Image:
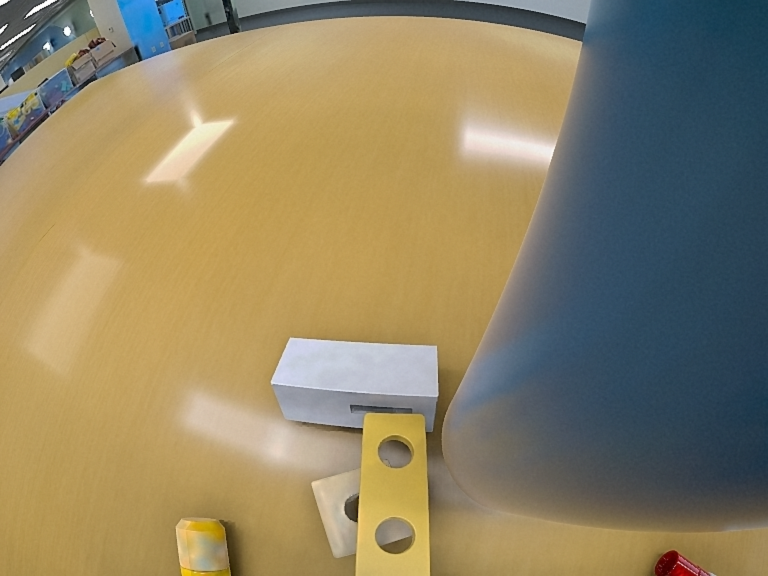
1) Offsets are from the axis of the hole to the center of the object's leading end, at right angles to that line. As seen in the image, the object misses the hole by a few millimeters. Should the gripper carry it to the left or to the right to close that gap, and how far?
To the left, 5 mm
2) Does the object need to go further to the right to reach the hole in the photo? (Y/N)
N
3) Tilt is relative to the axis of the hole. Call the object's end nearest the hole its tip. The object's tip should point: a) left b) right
b
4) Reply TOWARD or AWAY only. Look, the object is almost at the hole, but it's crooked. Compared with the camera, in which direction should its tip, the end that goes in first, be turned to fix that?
AWAY
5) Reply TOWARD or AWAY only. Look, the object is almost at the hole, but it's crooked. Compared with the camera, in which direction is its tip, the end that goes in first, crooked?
TOWARD
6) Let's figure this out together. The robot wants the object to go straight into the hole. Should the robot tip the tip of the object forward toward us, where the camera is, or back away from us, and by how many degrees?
Back away from us, 8 degrees.
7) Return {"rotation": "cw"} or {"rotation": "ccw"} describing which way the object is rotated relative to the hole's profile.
{"rotation": "cw"}
